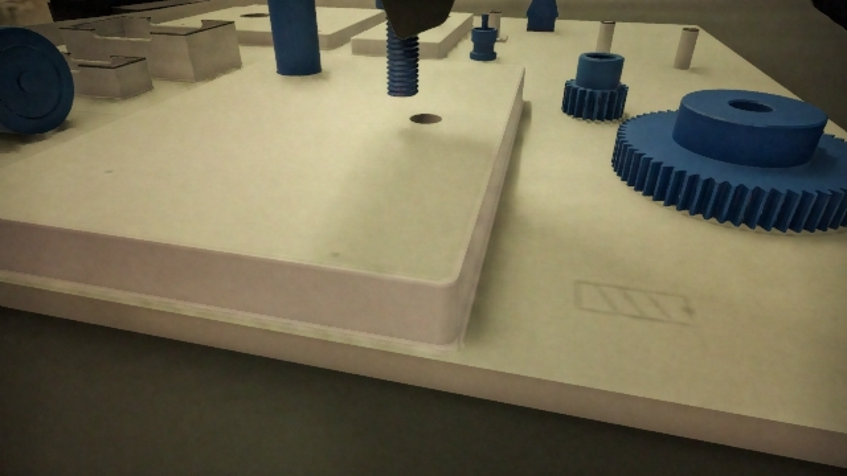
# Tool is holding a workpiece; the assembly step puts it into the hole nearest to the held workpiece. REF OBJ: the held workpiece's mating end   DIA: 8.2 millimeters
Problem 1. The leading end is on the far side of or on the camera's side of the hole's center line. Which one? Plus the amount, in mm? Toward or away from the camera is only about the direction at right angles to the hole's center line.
camera's side, 6.5 mm
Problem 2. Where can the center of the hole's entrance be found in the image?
[425, 118]
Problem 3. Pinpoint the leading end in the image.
[402, 93]
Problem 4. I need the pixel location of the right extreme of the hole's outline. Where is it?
[442, 118]
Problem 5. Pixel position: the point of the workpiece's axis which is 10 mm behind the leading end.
[402, 53]
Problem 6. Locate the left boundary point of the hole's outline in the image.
[409, 118]
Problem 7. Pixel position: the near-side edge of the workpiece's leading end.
[402, 97]
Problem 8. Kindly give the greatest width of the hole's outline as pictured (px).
32 px
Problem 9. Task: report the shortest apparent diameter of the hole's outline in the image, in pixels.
10 px
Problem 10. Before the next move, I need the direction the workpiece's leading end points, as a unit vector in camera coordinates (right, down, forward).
[-0.02, 0.86, 0.50]
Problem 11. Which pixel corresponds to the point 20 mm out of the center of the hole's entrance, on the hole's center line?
[426, 43]
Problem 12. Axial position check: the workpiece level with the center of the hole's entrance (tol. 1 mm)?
no
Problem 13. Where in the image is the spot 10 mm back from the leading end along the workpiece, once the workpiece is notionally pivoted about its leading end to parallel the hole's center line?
[402, 53]
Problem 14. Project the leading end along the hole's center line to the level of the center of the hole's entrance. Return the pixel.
[403, 125]
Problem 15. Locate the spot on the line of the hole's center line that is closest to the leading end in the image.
[426, 86]
